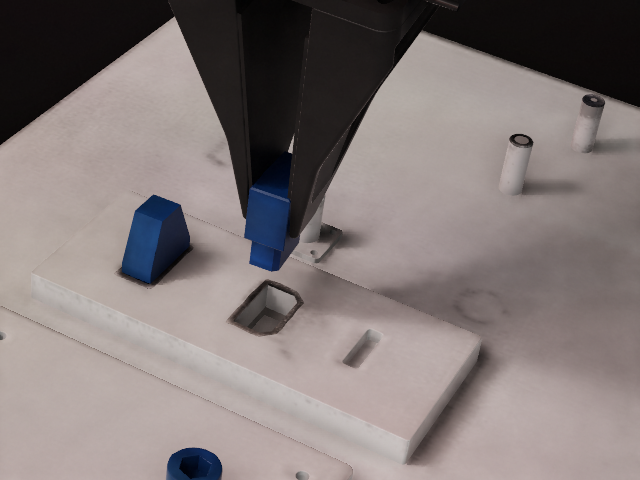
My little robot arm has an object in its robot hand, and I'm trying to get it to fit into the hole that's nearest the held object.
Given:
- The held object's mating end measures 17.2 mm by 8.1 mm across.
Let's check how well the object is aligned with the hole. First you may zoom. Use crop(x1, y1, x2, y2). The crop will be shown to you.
crop(120, 160, 360, 400)
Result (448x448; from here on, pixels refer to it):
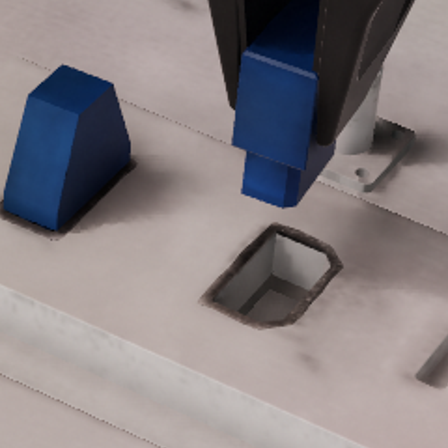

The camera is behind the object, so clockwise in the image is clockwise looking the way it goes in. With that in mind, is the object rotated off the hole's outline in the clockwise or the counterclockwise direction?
It's rotated off in the counterclockwise direction.

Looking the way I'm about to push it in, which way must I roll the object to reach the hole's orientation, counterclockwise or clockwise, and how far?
Clockwise, 5°.

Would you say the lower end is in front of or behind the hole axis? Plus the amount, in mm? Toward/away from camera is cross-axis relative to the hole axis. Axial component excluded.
Behind, 8.3 mm

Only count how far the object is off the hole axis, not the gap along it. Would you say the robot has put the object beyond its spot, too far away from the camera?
Yes

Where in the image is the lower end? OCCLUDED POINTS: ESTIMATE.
[290, 171]

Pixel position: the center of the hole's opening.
[276, 278]

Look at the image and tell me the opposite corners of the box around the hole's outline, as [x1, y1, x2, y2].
[214, 231, 329, 321]

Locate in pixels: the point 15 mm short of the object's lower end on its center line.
[301, 89]

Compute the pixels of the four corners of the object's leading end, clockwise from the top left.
[288, 131], [338, 148], [292, 212], [240, 193]

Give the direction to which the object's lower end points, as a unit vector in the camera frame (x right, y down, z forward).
[-0.12, 0.79, 0.61]

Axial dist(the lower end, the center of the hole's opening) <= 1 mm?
No

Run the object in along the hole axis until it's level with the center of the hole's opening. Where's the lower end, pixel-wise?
[280, 242]

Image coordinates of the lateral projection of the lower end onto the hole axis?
[286, 206]
